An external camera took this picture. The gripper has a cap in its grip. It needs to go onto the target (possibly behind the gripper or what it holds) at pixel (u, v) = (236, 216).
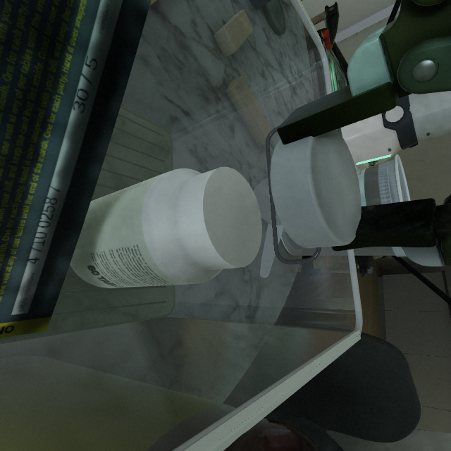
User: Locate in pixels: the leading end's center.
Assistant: [302, 191]
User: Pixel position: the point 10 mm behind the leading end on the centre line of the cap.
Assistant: [325, 186]
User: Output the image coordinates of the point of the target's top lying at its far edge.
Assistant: [260, 210]
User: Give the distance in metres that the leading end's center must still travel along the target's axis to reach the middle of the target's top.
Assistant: 0.0215 m
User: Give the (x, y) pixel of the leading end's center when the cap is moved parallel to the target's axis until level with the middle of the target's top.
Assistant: [257, 202]
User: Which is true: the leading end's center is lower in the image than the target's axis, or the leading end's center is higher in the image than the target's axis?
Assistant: Higher
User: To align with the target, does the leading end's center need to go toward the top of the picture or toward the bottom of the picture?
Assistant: Down
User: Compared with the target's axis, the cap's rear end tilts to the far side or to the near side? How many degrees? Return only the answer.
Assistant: 6.9° to the near side
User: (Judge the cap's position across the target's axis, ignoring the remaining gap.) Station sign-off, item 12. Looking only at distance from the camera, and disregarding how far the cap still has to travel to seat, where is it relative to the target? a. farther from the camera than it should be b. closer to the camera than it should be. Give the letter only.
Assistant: a
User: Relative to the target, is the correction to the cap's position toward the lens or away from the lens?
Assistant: Toward the lens
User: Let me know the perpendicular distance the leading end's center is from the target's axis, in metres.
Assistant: 0.0200
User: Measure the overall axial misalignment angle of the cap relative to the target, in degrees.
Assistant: 6.9
